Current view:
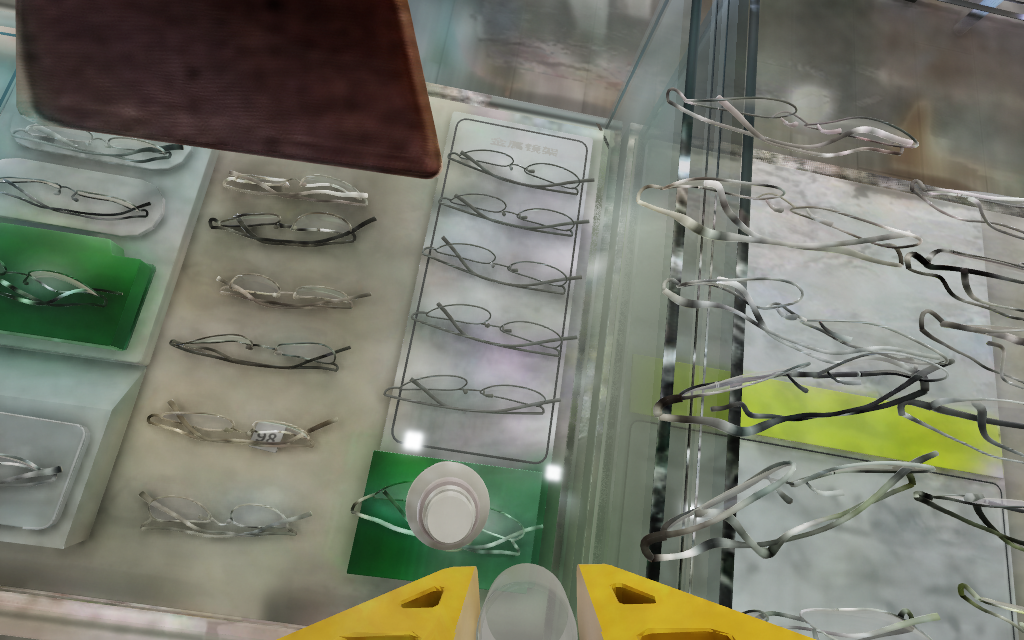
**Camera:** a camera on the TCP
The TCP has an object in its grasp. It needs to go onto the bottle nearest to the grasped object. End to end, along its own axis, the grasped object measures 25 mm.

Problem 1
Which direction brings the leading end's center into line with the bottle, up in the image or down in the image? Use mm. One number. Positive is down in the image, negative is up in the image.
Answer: -13.7

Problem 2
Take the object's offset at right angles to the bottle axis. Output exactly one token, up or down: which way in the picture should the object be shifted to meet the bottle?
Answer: up

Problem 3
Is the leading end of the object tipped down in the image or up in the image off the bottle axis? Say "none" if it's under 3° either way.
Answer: down

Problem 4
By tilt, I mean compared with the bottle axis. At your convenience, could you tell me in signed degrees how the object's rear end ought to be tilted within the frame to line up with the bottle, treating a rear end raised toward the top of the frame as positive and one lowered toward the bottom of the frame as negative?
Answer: -4°

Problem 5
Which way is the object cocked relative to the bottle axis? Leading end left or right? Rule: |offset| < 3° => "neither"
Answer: right

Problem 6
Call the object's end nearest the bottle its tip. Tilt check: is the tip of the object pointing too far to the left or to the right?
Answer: right
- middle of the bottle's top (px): (449, 519)
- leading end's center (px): (526, 608)
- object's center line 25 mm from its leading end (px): (526, 637)
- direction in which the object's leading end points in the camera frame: [0.03, 0.33, 0.94]

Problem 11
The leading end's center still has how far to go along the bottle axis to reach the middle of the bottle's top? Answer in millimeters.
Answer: Hard to tell when looking along the axis: about 29 to 45 mm. A side view would help.
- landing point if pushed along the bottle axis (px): (509, 575)
